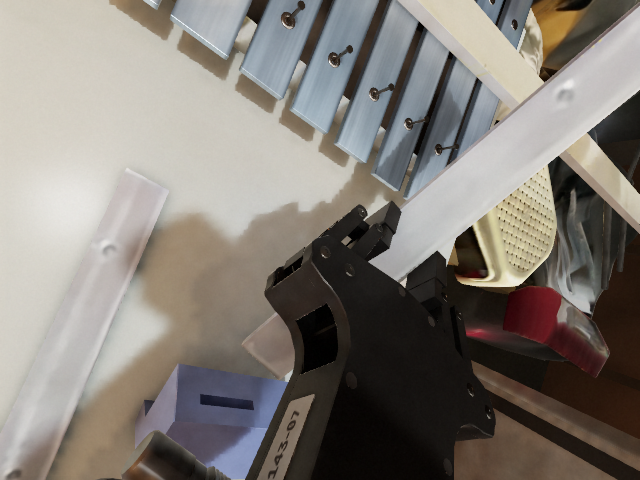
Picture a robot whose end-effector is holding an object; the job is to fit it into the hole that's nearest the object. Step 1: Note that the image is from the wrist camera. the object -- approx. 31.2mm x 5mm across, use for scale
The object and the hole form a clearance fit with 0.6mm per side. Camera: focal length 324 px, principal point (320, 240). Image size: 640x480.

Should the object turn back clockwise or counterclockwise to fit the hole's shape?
counterclockwise

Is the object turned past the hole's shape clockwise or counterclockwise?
clockwise

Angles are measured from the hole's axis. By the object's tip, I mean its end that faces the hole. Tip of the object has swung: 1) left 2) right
1

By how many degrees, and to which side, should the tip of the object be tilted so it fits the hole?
13° to the right

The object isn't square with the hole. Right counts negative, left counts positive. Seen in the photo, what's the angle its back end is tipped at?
-13°

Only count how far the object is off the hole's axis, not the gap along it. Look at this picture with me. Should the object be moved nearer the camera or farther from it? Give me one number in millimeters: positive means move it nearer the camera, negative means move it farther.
+12.1 mm

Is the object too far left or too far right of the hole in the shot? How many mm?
Right, 1.6 mm

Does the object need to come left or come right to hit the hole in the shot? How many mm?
Left, 1.6 mm

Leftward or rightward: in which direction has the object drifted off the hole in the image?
Rightward
